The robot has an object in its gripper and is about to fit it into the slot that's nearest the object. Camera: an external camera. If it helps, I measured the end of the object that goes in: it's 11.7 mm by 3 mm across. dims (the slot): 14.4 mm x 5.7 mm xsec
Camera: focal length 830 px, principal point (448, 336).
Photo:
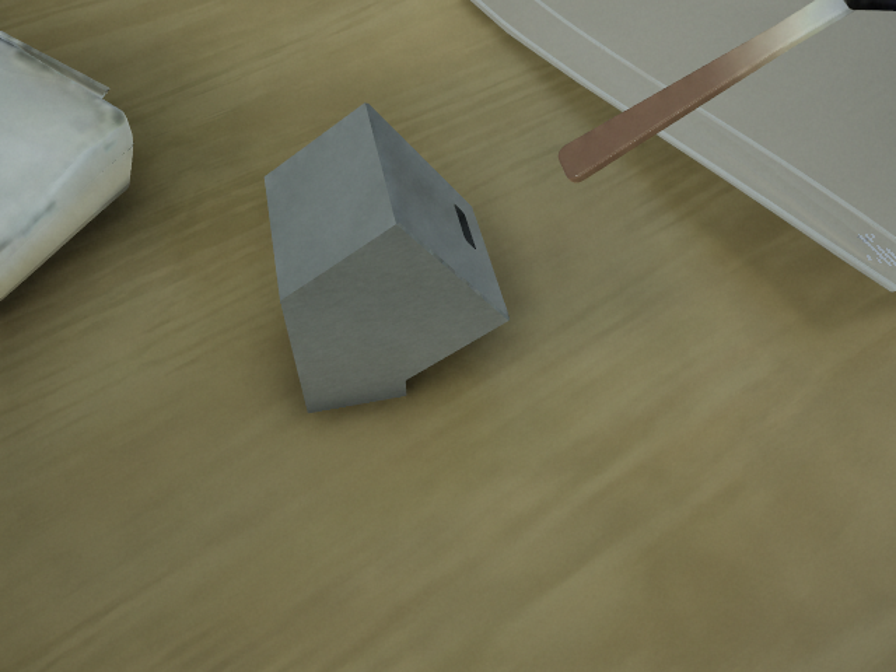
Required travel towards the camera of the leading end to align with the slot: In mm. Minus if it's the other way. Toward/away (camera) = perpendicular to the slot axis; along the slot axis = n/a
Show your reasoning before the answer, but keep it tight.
Leading end at (563, 169), slot at (464, 226)
Gap along the axis ≈ 29.7 mm
Pushed straight in, it lands at (468, 229)
Its miss has a component of 1.5 px further from the camera
Scale that way ≈ 0.94 px/mm
Offset = 1.5 / 0.94 = 1.6 mm
Answer: 1.6

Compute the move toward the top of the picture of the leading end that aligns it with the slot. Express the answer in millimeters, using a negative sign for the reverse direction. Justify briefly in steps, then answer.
Leading end at (563, 169), slot at (464, 226)
Gap along the axis ≈ 29.7 mm
Pushed straight in, it lands at (468, 229)
Its miss has a component of 4.7 px toward the bottom of the picture
Scale that way ≈ 3.74 px/mm
Offset = 4.7 / 3.74 = 1.3 mm
Answer: 1.3

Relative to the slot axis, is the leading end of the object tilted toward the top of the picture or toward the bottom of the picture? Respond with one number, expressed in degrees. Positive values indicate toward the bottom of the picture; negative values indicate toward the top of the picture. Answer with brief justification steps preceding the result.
Leading end at (563, 169)
50 mm back along its center line: (746, 58)
If it were straight, that would be at (744, 54)
The difference has a component of 4.8 px toward the bottom of the picture
At about 4.23 px/mm, that's 4.8 / 4.23 = 1.1 mm
Its tail end leans asin(1.1 / 50) = 1° that way, so its leading end points toward the top of the picture
Answer: -1
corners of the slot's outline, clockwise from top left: (453, 202), (464, 213), (476, 250), (465, 240)
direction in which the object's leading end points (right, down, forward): [-0.83, 0.46, 0.33]
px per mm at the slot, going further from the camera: 1.0
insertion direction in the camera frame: [-0.81, 0.48, 0.34]
